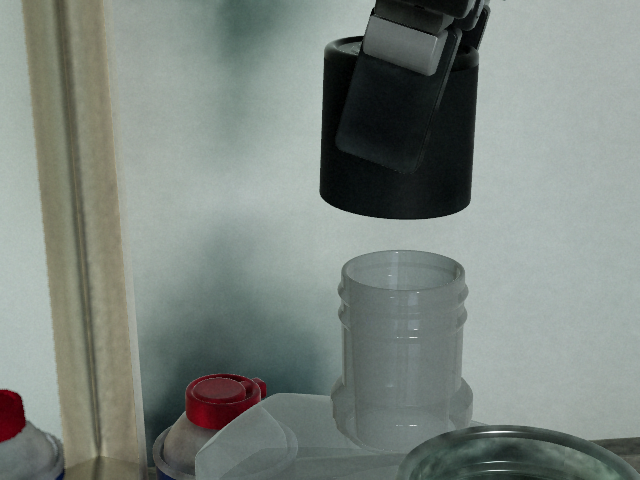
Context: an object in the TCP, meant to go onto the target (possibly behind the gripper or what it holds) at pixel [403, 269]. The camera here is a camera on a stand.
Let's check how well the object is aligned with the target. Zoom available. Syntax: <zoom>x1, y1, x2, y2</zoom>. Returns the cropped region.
<zoom>250, 80, 540, 370</zoom>
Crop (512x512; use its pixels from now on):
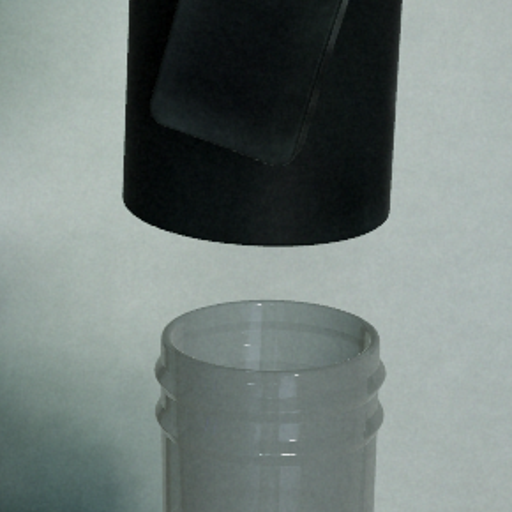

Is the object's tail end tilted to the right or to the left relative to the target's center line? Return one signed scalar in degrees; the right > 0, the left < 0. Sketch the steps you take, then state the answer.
Bottom at (255, 205)
10 mm back along its center line: (258, 142)
If it were straight, that would be at (256, 142)
The difference has a component of 2.8 px to the right
At about 6.58 px/mm, that's 2.8 / 6.58 = 0.4 mm
Its tail end leans asin(0.4 / 10) = 2° that way, so its bottom points to the left
So: 2

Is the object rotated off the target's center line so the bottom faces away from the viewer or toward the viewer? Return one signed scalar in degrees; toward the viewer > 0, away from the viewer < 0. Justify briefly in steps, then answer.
Bottom at (255, 205)
10 mm back along its center line: (258, 142)
If it were straight, that would be at (256, 142)
The difference has a component of 0.2 px toward the viewer
At about 1.64 px/mm, that's 0.2 / 1.64 = 0.1 mm
Its tail end leans asin(0.1 / 10) = 1° that way, so its bottom points away from the viewer
So: -1

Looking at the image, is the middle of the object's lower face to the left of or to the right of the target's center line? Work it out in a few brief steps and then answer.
Bottom at (255, 205), target at (270, 333)
Gap along the axis ≈ 21.0 mm
Pushed straight on, it lands at (254, 334)
Its miss has a component of 15.9 px to the left
Scale that way ≈ 6.37 px/mm
Offset = 15.9 / 6.37 = 2.5 mm
So: left
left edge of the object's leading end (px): (120, 199)
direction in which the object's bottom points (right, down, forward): [-0.03, 0.94, 0.33]
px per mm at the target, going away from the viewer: 2.2
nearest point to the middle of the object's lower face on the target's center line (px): (271, 205)
